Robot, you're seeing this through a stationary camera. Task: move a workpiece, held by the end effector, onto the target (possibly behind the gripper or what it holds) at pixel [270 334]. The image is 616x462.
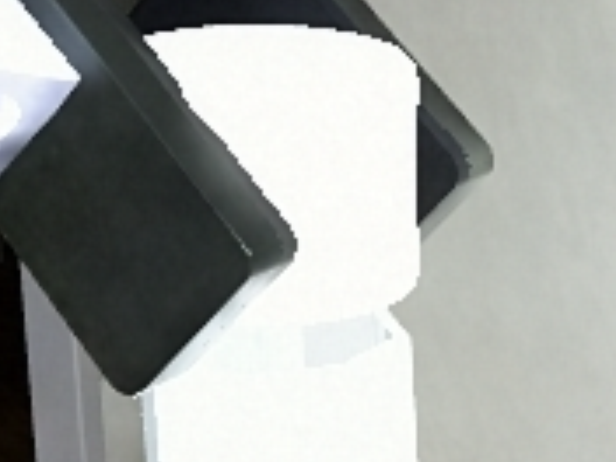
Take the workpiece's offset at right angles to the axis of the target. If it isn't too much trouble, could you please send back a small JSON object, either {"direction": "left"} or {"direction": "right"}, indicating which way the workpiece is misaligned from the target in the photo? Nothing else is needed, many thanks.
{"direction": "left"}

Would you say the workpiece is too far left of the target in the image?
Yes

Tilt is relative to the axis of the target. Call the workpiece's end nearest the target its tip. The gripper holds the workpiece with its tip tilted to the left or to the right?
The tip is tilted to the left.
